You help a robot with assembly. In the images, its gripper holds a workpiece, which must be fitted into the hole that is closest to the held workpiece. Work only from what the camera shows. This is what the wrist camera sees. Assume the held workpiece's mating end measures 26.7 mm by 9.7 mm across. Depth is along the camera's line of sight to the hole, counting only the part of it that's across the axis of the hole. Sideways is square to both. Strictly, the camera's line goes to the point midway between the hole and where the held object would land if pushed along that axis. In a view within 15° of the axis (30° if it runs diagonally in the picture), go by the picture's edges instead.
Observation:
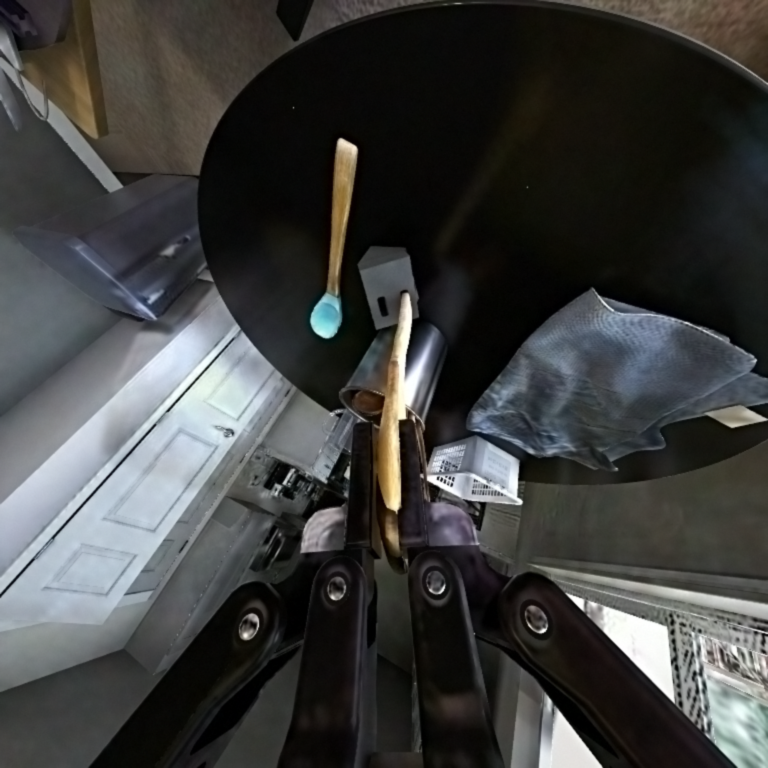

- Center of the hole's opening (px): [405, 300]
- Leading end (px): [406, 302]
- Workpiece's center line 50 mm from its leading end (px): [405, 313]
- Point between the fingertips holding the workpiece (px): [386, 435]
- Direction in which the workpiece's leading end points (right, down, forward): [0.10, -0.51, 0.85]
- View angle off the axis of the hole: 24 deg

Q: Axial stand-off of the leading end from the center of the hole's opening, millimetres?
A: Can't tell exactly from this far: about 0 to 23 mm. A closer look would help.
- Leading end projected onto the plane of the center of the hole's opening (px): [405, 300]
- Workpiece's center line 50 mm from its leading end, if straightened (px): [416, 318]

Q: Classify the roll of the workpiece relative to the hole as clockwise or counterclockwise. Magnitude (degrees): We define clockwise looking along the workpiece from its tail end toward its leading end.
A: 0 deg

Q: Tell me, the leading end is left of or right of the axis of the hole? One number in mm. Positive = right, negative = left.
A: -1

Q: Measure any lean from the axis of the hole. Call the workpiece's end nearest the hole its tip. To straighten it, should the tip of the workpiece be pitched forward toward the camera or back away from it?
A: The tip should be pitched forward toward the camera.

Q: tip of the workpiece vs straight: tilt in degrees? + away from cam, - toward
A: +14°
